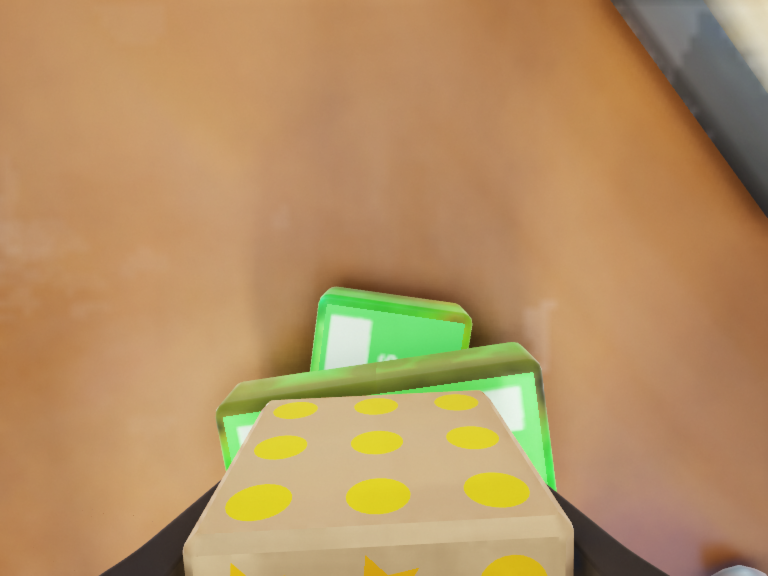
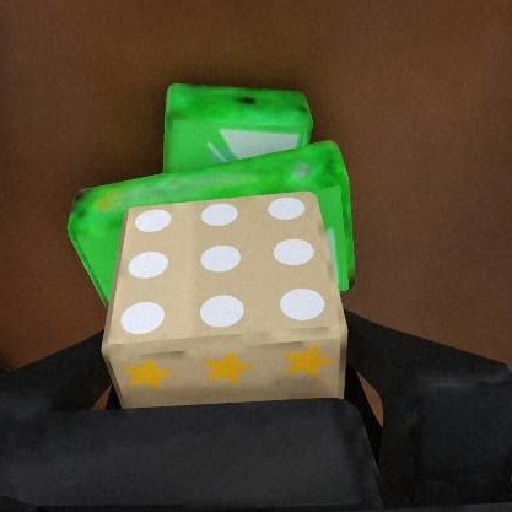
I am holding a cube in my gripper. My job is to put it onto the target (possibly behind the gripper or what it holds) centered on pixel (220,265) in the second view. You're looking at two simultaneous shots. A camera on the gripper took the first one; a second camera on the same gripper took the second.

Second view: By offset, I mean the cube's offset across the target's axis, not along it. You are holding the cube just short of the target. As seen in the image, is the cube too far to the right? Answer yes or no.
Yes
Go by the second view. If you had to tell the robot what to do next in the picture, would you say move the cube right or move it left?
I'd say move it left.
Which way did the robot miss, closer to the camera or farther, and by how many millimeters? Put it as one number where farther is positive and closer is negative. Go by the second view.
-4 mm
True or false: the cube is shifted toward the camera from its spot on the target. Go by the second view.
True
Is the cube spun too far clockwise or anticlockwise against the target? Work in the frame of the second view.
clockwise
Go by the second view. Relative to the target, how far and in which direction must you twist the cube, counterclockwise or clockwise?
Twist it 6° counterclockwise.
